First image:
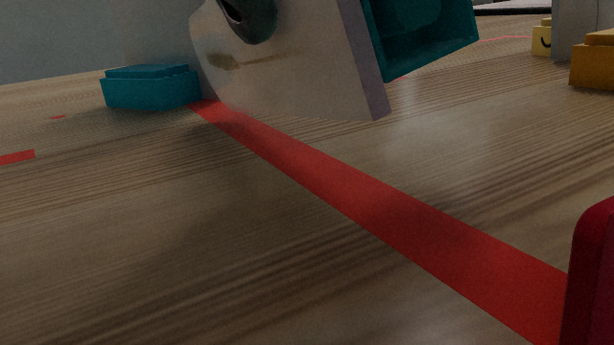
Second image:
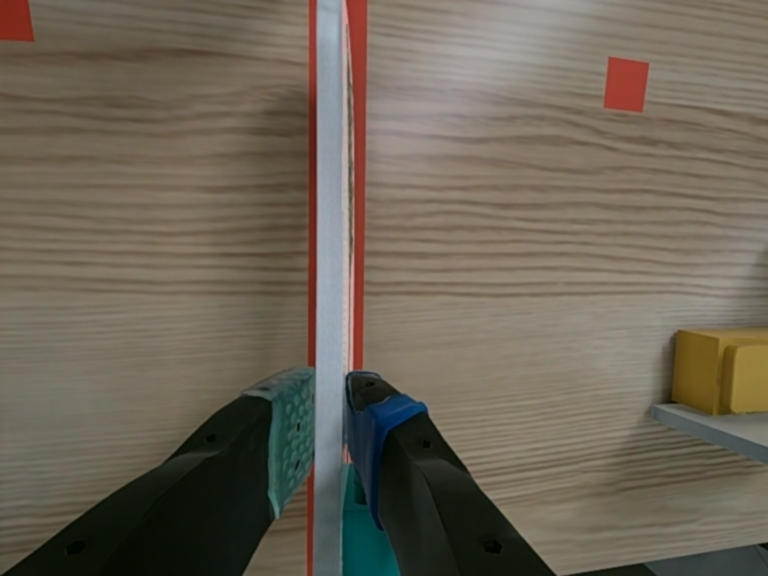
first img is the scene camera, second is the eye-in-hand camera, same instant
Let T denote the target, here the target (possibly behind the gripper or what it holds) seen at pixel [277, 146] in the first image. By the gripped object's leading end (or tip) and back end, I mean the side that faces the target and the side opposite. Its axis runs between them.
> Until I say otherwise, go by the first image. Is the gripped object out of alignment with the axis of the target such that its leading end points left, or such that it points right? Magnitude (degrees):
Right, 12.7°
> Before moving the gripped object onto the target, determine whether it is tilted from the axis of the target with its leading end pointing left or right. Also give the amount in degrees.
Right, 12.7°
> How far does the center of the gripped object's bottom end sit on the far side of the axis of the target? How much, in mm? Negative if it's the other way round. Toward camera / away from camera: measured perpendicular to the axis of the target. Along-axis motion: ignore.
0.7
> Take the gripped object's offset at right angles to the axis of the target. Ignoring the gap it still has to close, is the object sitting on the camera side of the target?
No
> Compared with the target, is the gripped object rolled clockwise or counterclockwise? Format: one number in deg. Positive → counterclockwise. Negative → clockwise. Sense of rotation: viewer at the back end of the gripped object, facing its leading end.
-0.1
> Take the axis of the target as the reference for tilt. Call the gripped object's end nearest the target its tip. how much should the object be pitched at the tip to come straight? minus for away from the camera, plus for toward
-3.4°
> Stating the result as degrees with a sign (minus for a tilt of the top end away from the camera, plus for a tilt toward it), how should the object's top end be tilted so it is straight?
+3.4°
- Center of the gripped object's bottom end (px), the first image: (275, 113)
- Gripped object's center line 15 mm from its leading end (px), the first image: (261, 77)
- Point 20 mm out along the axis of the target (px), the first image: (270, 97)
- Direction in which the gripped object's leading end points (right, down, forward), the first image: [0.33, 0.89, 0.32]
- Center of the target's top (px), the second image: (336, 278)
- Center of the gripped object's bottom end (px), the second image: (344, 280)
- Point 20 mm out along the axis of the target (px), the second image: (343, 282)
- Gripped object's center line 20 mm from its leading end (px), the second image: (340, 275)
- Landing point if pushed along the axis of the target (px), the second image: (339, 277)
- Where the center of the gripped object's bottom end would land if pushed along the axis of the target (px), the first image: (279, 145)
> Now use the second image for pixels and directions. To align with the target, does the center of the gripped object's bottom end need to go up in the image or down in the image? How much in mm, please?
Down, 0.3 mm
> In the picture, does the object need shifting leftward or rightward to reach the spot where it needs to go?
It needs shifting leftward.
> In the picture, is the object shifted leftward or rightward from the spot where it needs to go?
It's shifted rightward.
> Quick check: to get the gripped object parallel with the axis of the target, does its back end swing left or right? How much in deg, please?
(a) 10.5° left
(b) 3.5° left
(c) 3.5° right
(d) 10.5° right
d
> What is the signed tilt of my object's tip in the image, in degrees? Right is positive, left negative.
10.5°
